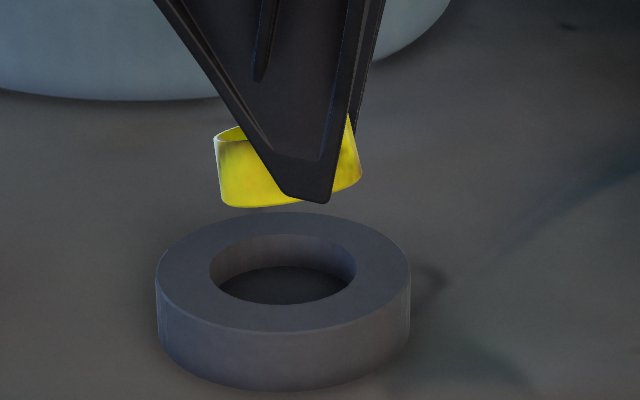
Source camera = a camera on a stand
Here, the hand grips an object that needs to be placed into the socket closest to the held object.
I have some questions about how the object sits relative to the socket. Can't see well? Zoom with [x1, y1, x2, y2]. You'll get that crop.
[170, 100, 470, 400]
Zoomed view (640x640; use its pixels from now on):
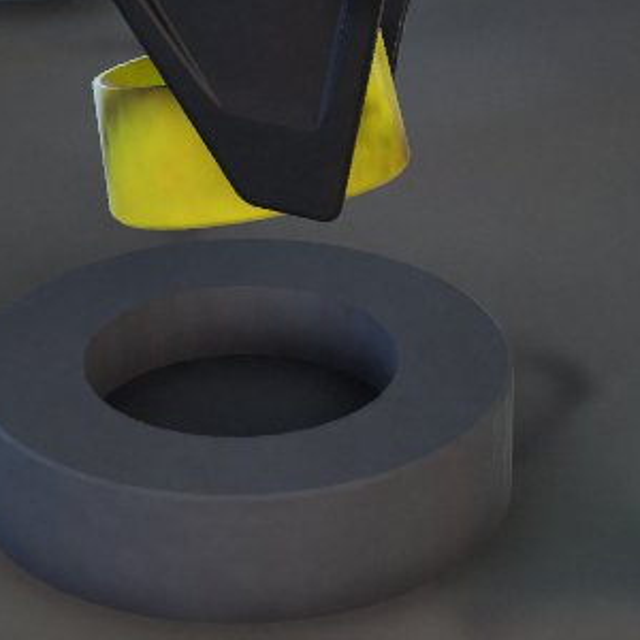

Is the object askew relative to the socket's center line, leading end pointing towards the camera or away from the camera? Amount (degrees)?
towards, 15°

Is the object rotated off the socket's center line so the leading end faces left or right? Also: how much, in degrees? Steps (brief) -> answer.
Leading end at (262, 191)
10 mm back along its center line: (247, 114)
If it were straight, that would be at (260, 119)
The difference has a component of 13.1 px left
At about 7.95 px/mm, that's 13.1 / 7.95 = 1.6 mm
Its back end leans asin(1.6 / 10) = 9° that way, so its leading end points right
Answer: right, 9°

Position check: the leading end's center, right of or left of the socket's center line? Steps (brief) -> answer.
Leading end at (262, 191), socket at (240, 358)
Gap along the axis ≈ 29.4 mm
Pushed straight in, it lands at (265, 394)
Its miss has a component of 24.1 px right
Scale that way ≈ 7.62 px/mm
Offset = 24.1 / 7.62 = 3.2 mm
Answer: right

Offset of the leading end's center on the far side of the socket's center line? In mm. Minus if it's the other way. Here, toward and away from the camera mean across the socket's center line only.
-9.7

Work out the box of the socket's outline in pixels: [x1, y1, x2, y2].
[83, 286, 398, 437]

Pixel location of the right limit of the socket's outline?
(398, 355)

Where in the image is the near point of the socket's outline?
(241, 437)

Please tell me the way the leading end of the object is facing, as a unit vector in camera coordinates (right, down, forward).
[0.18, 0.96, 0.19]

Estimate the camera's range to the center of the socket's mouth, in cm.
50.8 cm
